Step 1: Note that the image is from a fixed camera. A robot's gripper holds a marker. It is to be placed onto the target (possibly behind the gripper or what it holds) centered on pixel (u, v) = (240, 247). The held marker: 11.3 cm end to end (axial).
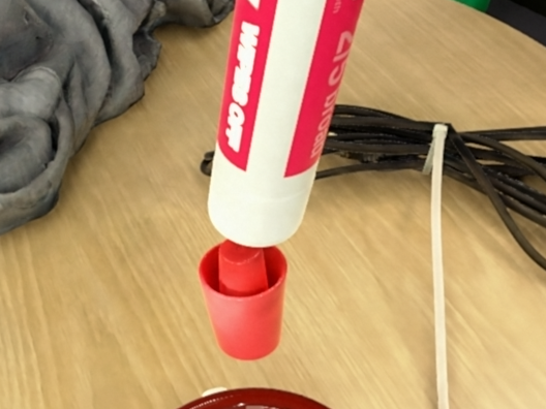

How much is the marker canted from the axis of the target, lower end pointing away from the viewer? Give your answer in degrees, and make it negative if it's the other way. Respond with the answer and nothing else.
6

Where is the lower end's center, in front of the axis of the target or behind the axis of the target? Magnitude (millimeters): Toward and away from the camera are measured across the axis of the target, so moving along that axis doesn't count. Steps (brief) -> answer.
Lower end at (254, 212), target at (240, 247)
Gap along the axis ≈ 10.1 mm
Pushed straight on, it lands at (256, 251)
Its miss has a component of 4.6 px toward the viewer
Scale that way ≈ 3.36 px/mm
Offset = 4.6 / 3.36 = 1.4 mm
Final answer: 1.4 mm in front

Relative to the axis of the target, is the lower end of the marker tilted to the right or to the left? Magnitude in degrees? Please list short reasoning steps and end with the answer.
Lower end at (254, 212)
30 mm back along its center line: (282, 78)
If it were straight, that would be at (247, 67)
The difference has a component of 34.3 px to the right
At about 6.42 px/mm, that's 34.3 / 6.42 = 5.3 mm
Its rear end leans asin(5.3 / 30) = 10° that way, so its lower end points to the left
Final answer: 10° left

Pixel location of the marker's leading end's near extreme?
(256, 248)

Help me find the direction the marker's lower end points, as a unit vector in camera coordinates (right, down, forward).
[-0.03, 0.55, 0.84]
